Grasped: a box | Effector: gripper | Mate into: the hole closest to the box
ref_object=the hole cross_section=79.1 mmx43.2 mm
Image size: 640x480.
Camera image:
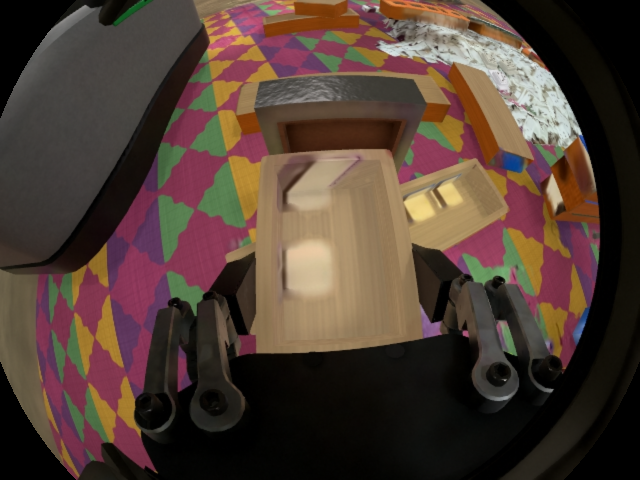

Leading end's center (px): [326, 169]
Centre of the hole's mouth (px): [342, 141]
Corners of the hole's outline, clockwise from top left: [282, 123], [402, 121], [389, 159], [290, 163]
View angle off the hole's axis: 48 degrees
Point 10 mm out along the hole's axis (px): [343, 152]
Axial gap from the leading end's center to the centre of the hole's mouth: 27.9 mm
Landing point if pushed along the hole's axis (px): [324, 138]
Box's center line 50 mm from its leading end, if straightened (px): [332, 245]
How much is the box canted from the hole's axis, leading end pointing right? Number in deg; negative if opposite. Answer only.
0
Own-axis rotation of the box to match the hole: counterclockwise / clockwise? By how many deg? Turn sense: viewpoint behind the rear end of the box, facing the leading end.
0 degrees
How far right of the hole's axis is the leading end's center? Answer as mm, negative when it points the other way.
-12.4
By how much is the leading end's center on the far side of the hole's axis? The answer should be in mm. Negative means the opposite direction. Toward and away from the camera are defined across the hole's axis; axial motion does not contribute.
-5.8
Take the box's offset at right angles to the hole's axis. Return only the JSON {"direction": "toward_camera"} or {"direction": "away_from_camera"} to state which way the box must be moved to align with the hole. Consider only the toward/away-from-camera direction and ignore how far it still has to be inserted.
{"direction": "away_from_camera"}
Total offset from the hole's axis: 13.7 mm
